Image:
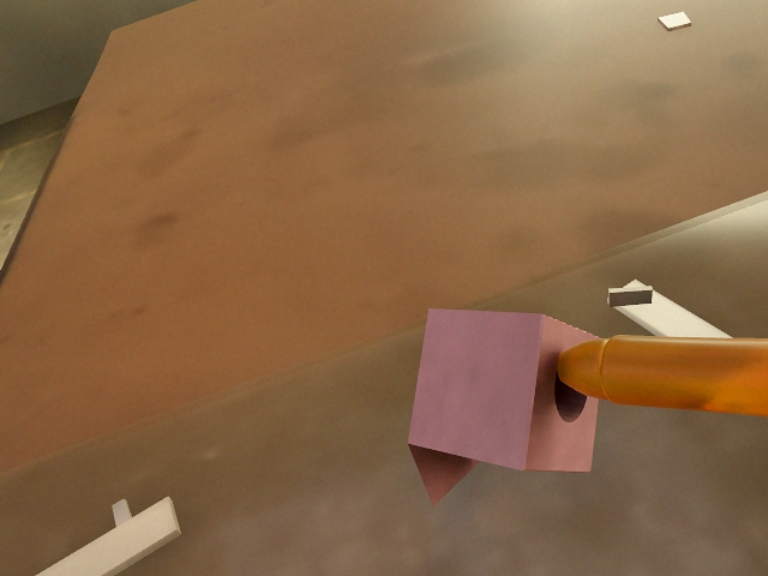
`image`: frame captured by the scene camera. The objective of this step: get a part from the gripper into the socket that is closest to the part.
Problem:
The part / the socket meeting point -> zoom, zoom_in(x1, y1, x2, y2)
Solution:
zoom_in(448, 220, 768, 540)
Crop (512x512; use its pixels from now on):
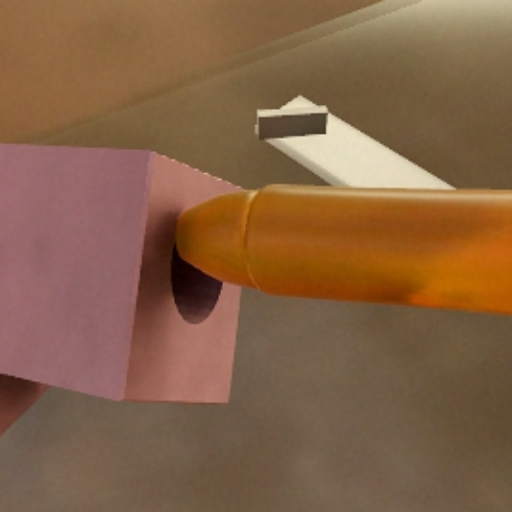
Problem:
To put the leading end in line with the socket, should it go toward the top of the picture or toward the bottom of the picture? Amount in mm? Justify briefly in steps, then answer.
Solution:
Leading end at [186, 235], socket at [199, 264]
Gap along the axis ≈ 1.4 mm
Pushed straight in, it lands at [176, 234]
Its miss has a component of 27.1 px toward the top of the picture
Scale that way ≈ 7.37 px/mm
Offset = 27.1 / 7.37 = 3.7 mm
So: down, 3.7 mm
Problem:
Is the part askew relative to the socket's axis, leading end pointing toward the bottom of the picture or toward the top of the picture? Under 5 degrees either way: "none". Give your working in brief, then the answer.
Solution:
Leading end at [186, 235]
30 mm back along its center line: [430, 248]
If it were straight, that would be at [432, 261]
The difference has a component of 13.3 px toward the top of the picture
At about 8.91 px/mm, that's 13.3 / 8.91 = 1.5 mm
Its rear end leans asin(1.5 / 30) = 3° that way, so its leading end points toward the bottom of the picture
So: none
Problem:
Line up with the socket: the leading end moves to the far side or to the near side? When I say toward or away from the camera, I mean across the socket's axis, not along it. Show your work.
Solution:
Leading end at [186, 235], socket at [199, 264]
Gap along the axis ≈ 1.4 mm
Pushed straight in, it lands at [176, 234]
Its miss has a component of 25.2 px to the near side
Scale that way ≈ 3.4 px/mm
Offset = 25.2 / 3.4 = 7.4 mm
So: far side
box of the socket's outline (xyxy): [171, 204, 225, 324]
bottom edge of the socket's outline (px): [194, 324]
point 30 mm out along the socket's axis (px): [435, 294]
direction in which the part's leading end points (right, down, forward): [-0.72, 0.04, 0.69]
